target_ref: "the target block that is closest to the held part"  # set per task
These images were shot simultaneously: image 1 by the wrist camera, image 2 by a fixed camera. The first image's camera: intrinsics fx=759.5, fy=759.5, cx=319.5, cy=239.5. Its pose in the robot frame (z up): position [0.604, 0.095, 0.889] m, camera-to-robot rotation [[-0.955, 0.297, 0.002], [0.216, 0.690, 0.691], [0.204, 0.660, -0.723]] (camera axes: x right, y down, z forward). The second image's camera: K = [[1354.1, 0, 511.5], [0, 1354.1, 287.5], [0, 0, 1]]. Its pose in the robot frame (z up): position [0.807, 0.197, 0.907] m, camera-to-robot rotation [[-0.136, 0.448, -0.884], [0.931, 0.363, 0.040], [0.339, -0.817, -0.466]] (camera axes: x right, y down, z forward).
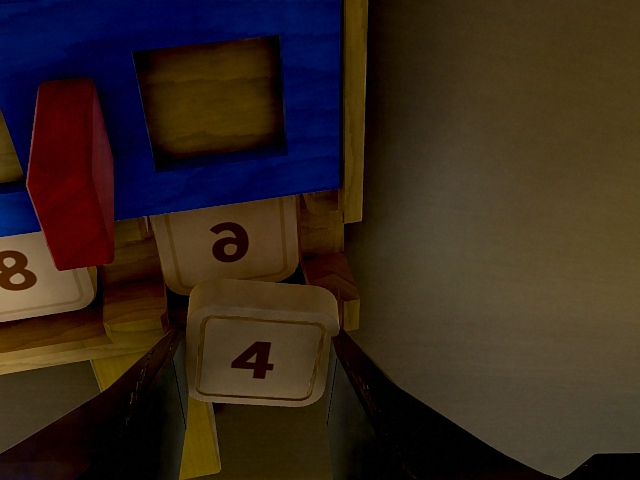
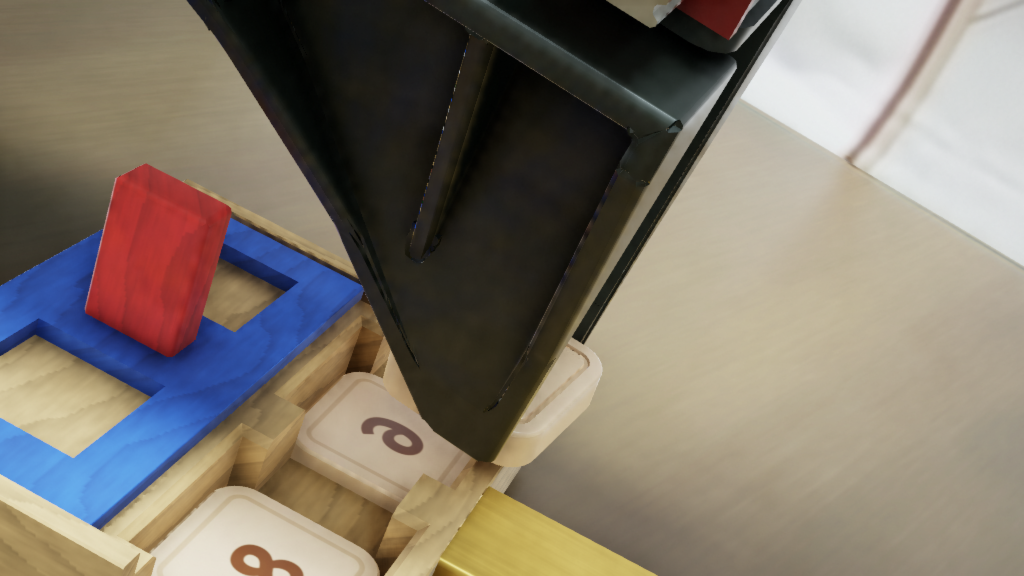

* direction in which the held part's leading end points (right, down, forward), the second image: [-0.25, 0.77, 0.59]
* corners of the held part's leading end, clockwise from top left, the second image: (368, 383), (466, 310), (601, 395), (513, 480)

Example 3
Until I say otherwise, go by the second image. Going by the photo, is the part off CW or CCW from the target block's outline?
It's off 11° CW.

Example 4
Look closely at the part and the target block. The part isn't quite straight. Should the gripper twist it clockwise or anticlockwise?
anticlockwise
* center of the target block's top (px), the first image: (228, 242)
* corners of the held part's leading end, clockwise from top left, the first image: (191, 273), (341, 285), (318, 381), (184, 372)
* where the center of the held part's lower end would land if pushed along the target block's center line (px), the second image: (459, 458)
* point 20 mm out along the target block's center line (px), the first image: (241, 315)
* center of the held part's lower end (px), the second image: (488, 389)
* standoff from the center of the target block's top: 1.46 cm
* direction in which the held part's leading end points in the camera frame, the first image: [-0.05, -0.65, 0.76]
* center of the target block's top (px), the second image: (392, 435)
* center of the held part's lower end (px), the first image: (259, 331)

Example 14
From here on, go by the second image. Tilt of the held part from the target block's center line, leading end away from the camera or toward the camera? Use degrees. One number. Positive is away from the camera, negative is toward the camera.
8

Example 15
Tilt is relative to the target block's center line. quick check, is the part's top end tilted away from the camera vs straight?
no
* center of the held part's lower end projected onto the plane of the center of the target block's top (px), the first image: (249, 279)

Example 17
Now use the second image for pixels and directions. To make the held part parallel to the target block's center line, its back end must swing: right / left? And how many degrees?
right, 4 degrees
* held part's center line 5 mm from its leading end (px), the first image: (259, 350)

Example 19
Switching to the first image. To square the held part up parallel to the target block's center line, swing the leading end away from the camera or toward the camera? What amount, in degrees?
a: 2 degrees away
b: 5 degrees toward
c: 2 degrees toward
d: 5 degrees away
c
